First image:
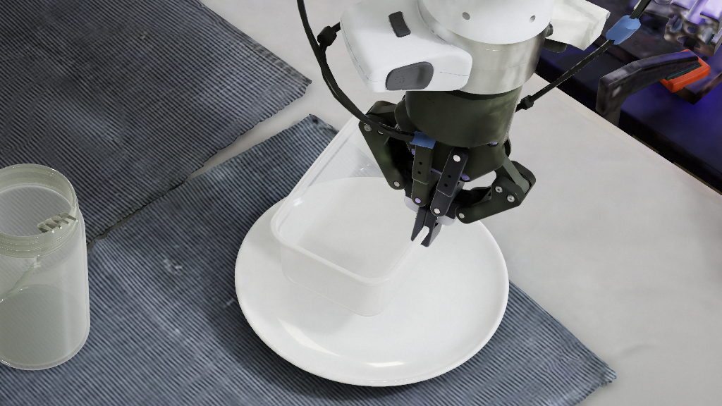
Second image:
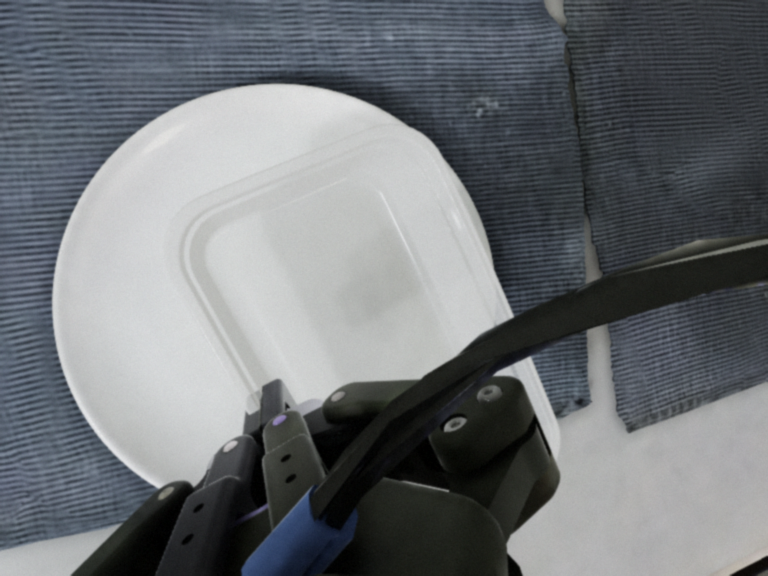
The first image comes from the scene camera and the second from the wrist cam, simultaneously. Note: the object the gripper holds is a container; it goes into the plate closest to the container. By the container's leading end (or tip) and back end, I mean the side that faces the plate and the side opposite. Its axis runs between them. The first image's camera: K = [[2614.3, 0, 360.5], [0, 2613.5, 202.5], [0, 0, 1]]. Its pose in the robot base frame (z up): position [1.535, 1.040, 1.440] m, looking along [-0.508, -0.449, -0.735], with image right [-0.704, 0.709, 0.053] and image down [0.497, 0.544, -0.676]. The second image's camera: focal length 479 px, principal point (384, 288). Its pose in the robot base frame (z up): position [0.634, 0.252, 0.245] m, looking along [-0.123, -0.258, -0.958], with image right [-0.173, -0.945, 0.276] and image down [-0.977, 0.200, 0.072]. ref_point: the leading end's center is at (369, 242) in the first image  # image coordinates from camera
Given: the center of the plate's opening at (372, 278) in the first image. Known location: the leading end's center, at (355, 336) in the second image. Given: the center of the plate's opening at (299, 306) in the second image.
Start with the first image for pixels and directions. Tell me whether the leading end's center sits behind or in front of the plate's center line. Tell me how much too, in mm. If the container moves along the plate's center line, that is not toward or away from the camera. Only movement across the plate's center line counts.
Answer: behind, 27.4 mm
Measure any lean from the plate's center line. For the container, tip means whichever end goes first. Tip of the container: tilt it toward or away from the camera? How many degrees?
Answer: Away, 2°
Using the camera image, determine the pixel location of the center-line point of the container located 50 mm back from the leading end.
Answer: (373, 193)
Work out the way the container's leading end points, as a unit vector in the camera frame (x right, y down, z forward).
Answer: [-0.06, 0.70, 0.71]
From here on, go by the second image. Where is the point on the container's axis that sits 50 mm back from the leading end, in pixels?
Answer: (389, 363)
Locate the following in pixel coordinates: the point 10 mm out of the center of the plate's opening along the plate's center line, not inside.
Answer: (301, 308)
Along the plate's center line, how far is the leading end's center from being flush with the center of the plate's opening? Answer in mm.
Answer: 7.9 mm
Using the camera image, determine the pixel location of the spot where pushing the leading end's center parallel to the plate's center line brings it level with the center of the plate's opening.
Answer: (351, 333)
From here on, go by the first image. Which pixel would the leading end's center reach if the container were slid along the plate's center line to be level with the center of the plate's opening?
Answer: (368, 249)
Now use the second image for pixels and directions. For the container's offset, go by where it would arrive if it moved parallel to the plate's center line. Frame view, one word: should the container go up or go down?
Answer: up
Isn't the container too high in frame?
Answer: No
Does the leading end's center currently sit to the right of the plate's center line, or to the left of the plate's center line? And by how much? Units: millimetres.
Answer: right, 24.0 mm
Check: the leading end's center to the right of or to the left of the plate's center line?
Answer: right
